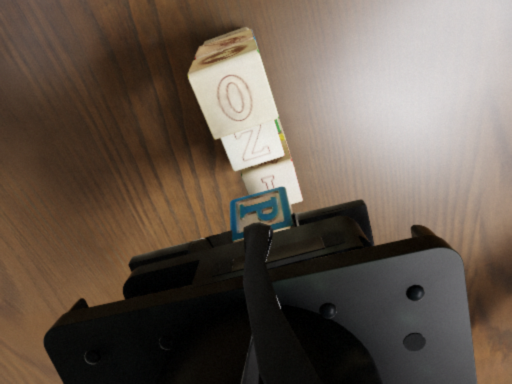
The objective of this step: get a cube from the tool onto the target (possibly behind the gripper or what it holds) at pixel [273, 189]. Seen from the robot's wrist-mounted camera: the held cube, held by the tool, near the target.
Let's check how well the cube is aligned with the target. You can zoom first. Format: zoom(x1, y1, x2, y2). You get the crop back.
zoom(170, 100, 340, 270)
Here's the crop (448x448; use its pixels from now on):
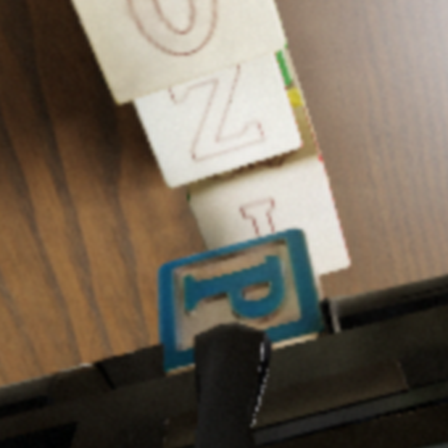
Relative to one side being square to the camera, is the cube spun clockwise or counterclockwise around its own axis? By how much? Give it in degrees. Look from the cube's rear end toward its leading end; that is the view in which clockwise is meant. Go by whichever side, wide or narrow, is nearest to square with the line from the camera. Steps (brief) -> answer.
Across its leading end, its midline runs from (180, 315) to (319, 279)
Square to the camera, that would run from (178, 307) to (320, 287)
So it's rolled about 10° counterclockwise
Answer: 10° counterclockwise
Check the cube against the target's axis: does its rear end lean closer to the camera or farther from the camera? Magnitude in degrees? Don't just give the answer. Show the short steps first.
If it were straight, the cube would be seen about 35° from end-on
It's seen about 43° from end-on
Its rear end leans 43 - 35 = 8° farther from the camera, so its leading end points closer to the camera
Answer: 8° farther
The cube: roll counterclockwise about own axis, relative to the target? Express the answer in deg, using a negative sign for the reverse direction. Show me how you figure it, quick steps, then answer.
Across its leading end, its midline runs from (180, 315) to (319, 279)
Matched to the target, that would run from (180, 315) to (319, 279)
So it's rolled about 0°
Answer: 0
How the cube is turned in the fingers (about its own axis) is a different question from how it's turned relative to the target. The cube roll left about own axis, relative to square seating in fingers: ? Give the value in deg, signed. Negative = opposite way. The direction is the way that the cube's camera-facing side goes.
2
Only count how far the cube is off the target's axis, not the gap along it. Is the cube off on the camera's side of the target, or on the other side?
the other side
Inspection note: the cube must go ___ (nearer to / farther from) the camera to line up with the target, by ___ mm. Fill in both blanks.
Nearer to, 1.9 mm
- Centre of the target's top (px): (271, 234)
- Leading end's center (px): (249, 297)
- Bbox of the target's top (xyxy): [185, 158, 352, 304]
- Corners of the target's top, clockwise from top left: (185, 198), (322, 158), (352, 268), (224, 304)
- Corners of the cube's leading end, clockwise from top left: (157, 263), (302, 223), (334, 329), (202, 363)
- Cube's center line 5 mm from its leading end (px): (251, 314)
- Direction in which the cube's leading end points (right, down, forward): [-0.07, -0.63, 0.77]
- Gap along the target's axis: 19.7 mm
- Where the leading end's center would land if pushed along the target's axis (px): (242, 246)
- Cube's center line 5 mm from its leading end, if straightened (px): (251, 311)
